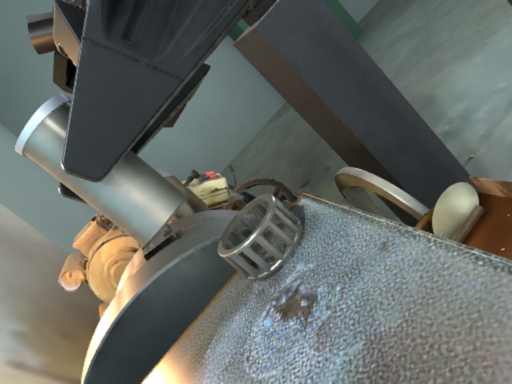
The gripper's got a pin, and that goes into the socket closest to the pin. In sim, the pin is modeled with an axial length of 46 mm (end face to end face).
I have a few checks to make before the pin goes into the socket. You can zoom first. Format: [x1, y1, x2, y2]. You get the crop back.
[50, 50, 360, 360]
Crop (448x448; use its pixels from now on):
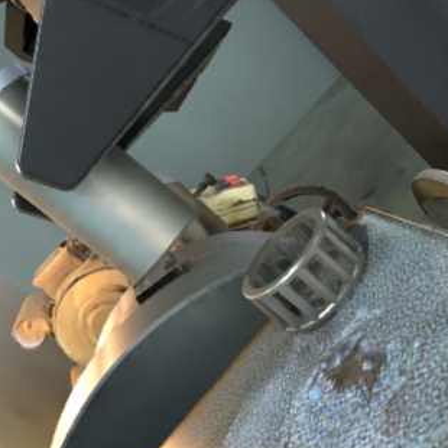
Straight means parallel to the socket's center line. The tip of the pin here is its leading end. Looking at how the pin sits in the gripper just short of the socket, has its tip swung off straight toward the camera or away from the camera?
Its tip has swung 9.6° toward the camera.
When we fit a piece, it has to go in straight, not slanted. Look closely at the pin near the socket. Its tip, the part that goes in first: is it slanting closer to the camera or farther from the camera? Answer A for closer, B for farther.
A
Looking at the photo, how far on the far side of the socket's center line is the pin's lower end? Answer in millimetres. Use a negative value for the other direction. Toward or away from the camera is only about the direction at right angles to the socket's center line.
5.0
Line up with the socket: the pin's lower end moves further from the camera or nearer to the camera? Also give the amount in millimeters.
Nearer, 5.0 mm
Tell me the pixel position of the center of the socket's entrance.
[281, 250]
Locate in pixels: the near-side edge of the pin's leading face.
[168, 251]
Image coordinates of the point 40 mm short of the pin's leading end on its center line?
[11, 123]
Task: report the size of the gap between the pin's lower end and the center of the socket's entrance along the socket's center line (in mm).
17.8 mm
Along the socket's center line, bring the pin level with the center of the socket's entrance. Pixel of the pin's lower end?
[230, 299]
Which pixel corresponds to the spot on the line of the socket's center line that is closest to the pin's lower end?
[220, 196]
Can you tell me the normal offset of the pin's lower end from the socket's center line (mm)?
15.8 mm
